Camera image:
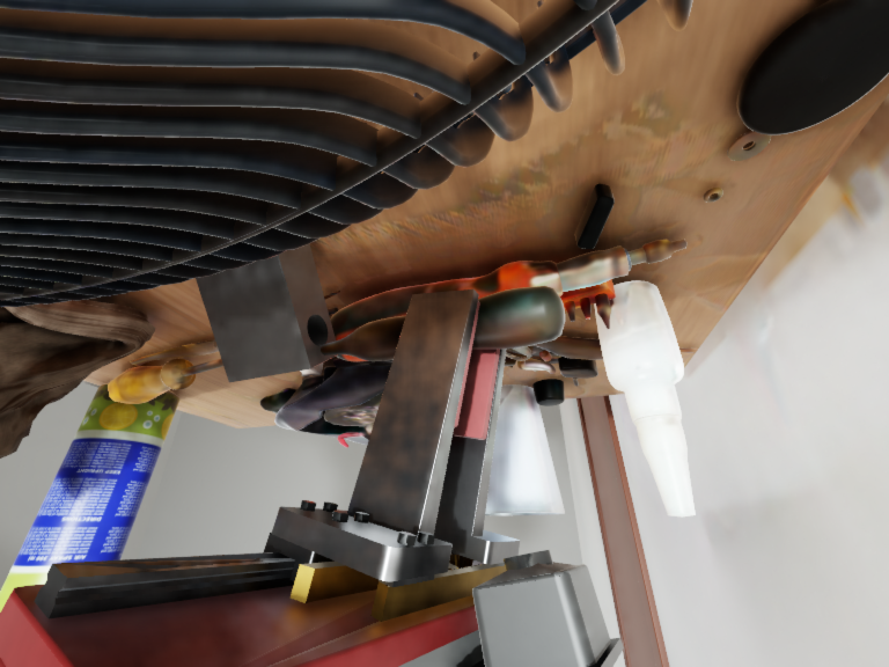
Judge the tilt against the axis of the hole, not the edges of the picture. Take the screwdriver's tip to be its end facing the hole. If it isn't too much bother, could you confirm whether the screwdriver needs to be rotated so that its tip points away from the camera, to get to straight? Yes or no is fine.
No

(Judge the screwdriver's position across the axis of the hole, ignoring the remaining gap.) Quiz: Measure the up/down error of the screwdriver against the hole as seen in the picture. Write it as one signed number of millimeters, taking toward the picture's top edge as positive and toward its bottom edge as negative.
-9.0 mm

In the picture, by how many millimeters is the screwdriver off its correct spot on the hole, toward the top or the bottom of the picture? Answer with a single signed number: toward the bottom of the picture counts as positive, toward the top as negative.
+9.0 mm
